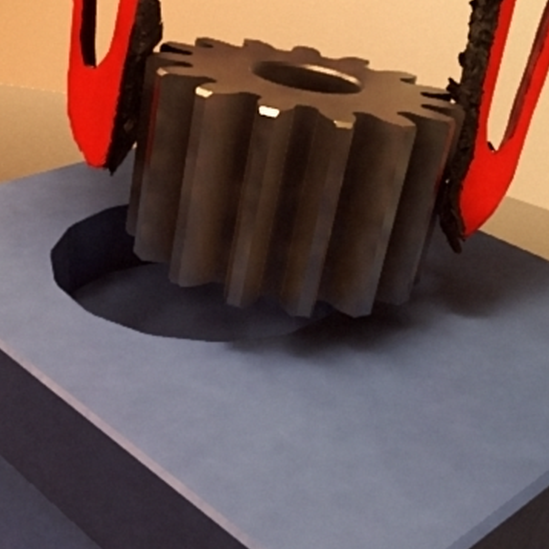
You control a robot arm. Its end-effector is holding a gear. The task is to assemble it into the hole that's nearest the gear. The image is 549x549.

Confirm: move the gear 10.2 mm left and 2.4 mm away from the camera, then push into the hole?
No. Tilt the gear's rear end 5° left and 5° towards the camera, pivoting on its leading end. Then make that move, and slide it straight in.
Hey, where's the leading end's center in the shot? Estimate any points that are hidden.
(272, 250)
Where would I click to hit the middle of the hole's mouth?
(201, 260)
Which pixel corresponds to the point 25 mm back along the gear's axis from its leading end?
(306, 78)
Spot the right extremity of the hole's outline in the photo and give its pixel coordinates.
(351, 273)
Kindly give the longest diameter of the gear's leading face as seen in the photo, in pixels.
295 px
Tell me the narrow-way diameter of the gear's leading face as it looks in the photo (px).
112 px
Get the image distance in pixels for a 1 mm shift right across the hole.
6.7
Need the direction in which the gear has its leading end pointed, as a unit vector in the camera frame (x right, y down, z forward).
[-0.15, 0.88, 0.44]
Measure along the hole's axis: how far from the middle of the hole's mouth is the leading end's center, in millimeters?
3.9 mm
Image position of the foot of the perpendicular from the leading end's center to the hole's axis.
(203, 237)
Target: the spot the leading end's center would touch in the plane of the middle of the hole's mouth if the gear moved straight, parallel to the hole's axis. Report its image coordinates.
(269, 274)
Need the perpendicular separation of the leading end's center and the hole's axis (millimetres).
10.4 mm
